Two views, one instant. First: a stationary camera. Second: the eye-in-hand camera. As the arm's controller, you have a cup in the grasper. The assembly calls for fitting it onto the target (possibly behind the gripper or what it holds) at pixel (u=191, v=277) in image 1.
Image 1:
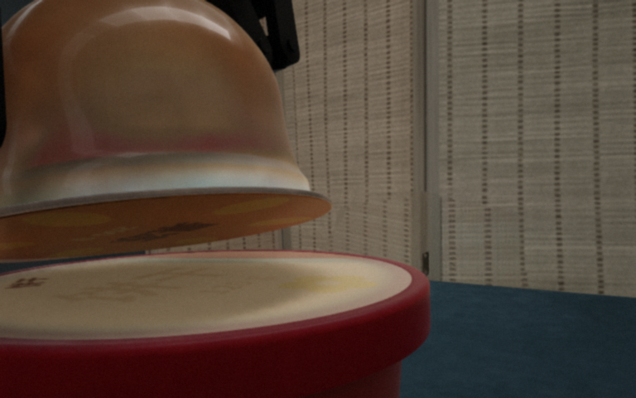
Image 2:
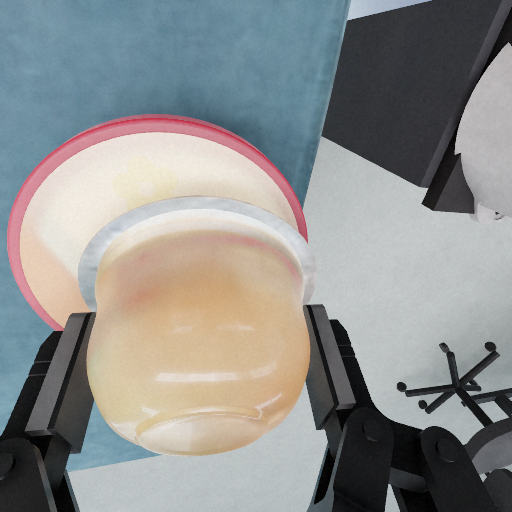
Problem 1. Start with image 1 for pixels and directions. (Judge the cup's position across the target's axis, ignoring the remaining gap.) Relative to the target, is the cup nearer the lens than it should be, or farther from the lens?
Nearer
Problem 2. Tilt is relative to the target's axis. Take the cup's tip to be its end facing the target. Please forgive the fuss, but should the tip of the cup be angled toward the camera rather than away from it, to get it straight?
No
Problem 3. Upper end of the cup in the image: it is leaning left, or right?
left
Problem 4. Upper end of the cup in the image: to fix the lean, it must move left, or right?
right
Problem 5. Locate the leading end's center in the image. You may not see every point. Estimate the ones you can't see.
(134, 236)
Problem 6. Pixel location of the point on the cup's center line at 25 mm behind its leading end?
(125, 136)
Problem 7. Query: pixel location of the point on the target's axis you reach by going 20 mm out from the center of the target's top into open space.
(189, 198)
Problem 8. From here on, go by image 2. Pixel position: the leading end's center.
(206, 297)
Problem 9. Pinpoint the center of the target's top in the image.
(175, 271)
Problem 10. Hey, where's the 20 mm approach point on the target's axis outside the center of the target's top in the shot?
(174, 301)
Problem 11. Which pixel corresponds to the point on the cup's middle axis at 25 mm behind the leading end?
(206, 351)
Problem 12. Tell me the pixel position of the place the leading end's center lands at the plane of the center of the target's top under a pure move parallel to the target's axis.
(204, 280)
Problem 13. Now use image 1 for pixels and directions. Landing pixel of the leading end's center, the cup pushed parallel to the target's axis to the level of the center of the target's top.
(135, 283)
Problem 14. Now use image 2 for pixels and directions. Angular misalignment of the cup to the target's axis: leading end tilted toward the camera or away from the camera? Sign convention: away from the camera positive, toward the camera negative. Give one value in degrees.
-11
